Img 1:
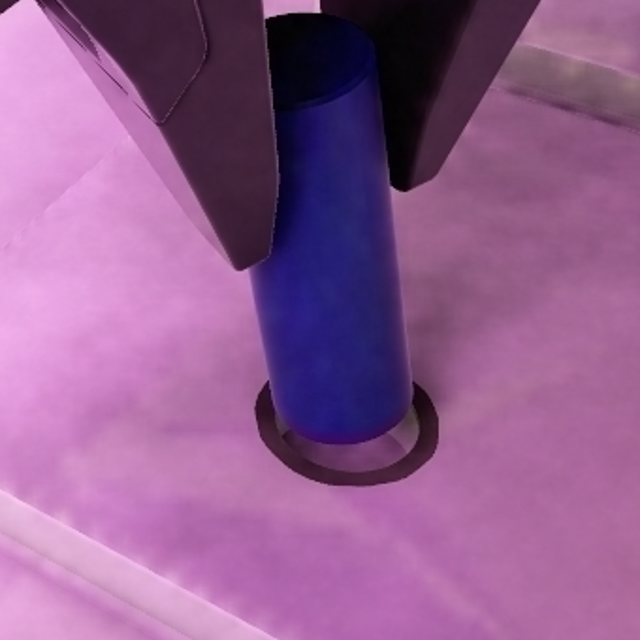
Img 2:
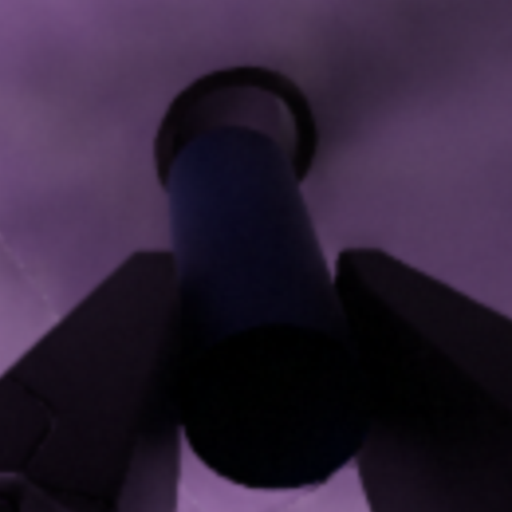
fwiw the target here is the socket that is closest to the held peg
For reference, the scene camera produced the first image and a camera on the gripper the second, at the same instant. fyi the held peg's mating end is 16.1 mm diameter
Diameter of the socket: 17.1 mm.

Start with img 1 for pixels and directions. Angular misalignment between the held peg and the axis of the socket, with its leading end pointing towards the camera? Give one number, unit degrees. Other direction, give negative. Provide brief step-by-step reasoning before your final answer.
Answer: If it were straight, the held peg would be seen about 46° from end-on
It's seen about 42° from end-on
Its back end leans 46 - 42 = 4° closer to the camera, so its leading end points farther from the camera
Final answer: -4

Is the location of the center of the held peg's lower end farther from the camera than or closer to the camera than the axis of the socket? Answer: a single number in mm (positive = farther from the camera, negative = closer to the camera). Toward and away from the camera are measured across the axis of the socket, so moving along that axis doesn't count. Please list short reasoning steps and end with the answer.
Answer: Img 1: leading end at x=342, y=394, socket at x=346, y=418
Img 2: leading end at x=230, y=184, socket at x=236, y=146
Let g be the gap along the axis, d the offset away from img 1's camera, and s the offset to the right in img 1
s ≈ -0.8 mm
In img 1 it looks 2.7 mm out along the axis: 0.7 g + 0.71 d = 2.7
In img 2 it looks -3.3 mm across the axis (right is positive): 0.94 d + 0.35 s = -3.3
Solving: g = 7.1 mm, d = -3.2 mm
Final answer: -3.2
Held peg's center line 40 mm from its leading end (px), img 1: x=303, y=130
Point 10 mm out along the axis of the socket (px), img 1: x=352, y=358
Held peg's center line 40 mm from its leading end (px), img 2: x=266, y=353
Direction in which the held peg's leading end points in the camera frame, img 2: [0.04, -0.29, 0.96]
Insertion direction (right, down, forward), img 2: [-0.14, -0.32, 0.94]
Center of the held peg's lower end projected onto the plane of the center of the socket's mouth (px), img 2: x=217, y=162
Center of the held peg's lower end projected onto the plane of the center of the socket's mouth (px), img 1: x=338, y=436
